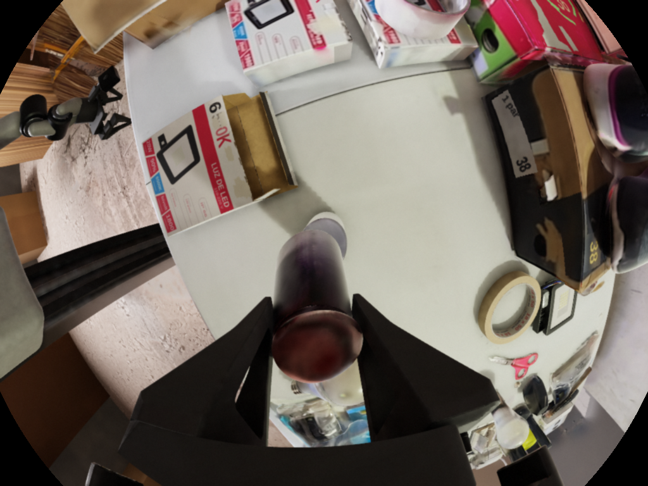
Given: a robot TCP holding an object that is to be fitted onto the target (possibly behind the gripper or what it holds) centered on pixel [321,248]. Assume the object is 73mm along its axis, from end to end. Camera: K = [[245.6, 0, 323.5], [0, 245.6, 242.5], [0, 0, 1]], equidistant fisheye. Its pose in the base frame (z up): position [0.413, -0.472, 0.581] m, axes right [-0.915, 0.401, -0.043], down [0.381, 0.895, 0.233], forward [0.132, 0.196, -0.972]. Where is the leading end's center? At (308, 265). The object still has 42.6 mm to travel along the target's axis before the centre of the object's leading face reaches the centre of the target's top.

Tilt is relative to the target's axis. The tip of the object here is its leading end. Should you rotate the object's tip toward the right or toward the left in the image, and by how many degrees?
Toward the right, 11°
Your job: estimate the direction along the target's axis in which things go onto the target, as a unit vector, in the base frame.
[0.00, 0.00, -1.00]
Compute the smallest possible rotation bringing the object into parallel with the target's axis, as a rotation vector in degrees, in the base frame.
[16, 1, 0]
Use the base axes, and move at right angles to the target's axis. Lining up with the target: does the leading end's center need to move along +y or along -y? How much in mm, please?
+y, 2.9 mm
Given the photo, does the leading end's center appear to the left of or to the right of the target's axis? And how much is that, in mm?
Left, 5.9 mm
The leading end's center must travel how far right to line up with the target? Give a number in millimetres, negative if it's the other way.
5.9
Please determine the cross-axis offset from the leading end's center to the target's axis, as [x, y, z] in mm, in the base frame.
[-5.2, 2.9, 0.0]
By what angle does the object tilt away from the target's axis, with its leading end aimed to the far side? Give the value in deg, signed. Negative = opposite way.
-12
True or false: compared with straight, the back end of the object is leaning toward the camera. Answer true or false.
false
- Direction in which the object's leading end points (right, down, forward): [-0.08, -0.47, 0.88]
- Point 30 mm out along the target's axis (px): (319, 260)
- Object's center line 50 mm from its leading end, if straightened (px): (296, 302)
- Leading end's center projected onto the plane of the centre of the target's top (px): (314, 248)
